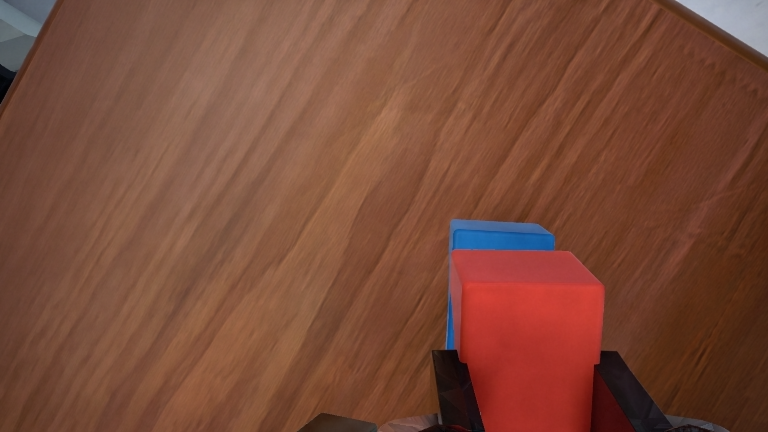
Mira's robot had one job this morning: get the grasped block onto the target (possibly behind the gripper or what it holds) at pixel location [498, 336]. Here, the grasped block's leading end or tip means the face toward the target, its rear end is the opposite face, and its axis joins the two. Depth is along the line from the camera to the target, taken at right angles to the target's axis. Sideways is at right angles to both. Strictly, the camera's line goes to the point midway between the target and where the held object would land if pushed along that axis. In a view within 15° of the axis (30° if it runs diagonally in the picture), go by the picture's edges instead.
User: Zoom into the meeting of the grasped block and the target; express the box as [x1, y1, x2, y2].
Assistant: [380, 82, 730, 432]
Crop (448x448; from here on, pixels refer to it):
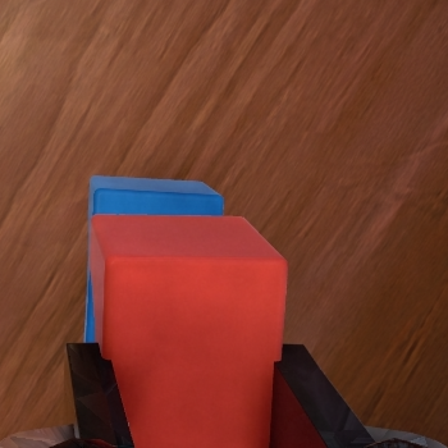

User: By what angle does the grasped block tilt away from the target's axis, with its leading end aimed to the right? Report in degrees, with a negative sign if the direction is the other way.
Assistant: -1

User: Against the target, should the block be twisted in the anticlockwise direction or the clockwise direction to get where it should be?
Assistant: clockwise

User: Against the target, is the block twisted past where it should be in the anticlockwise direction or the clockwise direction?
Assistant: anticlockwise

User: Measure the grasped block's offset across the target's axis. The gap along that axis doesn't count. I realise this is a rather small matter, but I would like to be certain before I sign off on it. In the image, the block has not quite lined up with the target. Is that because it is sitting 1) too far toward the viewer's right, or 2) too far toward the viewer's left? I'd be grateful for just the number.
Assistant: 2

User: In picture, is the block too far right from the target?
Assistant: No

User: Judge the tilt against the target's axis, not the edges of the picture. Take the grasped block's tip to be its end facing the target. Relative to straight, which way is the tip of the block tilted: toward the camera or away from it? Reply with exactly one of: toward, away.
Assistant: toward

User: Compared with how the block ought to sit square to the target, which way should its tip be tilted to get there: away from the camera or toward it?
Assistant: Away from the camera

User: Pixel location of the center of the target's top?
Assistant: (151,325)

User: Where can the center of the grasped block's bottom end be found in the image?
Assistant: (160,362)

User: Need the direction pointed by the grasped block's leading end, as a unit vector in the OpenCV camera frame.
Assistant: [0.01, -0.20, 0.98]

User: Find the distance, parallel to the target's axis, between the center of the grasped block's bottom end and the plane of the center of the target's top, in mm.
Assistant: 26.4 mm

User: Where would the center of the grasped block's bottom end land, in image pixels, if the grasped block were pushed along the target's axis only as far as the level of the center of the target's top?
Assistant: (148,327)

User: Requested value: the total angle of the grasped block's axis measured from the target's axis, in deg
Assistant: 6
